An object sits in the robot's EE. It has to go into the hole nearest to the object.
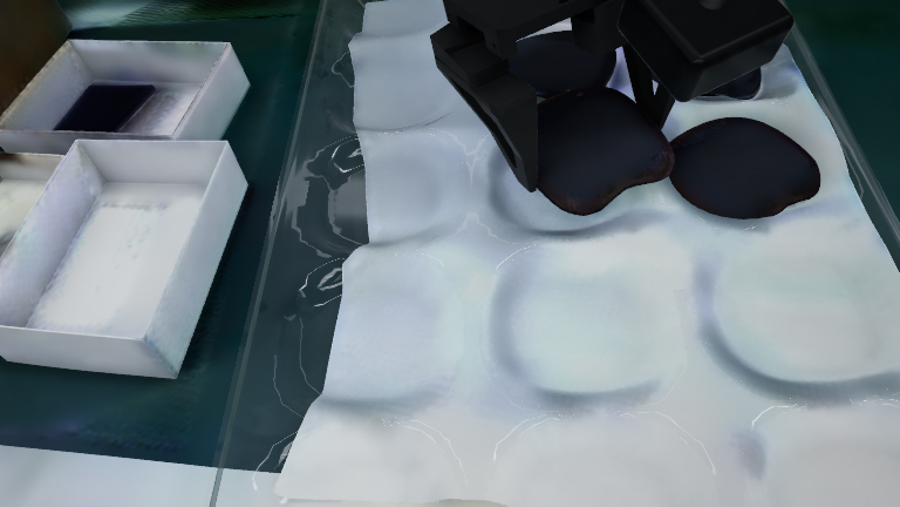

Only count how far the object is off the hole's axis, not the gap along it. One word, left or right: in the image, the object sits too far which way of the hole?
right

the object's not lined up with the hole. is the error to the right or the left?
to the right

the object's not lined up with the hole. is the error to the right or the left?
to the right

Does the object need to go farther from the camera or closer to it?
Farther from the camera, by 1.9 mm.

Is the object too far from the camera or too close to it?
Too close to the camera, by 1.9 mm.

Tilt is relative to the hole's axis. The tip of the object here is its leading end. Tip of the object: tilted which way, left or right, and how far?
6° to the left

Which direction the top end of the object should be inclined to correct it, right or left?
It should be inclined to the left.

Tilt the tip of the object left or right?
Right

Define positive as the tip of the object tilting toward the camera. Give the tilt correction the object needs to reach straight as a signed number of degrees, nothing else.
7

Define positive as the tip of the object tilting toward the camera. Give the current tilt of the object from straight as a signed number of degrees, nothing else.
-7
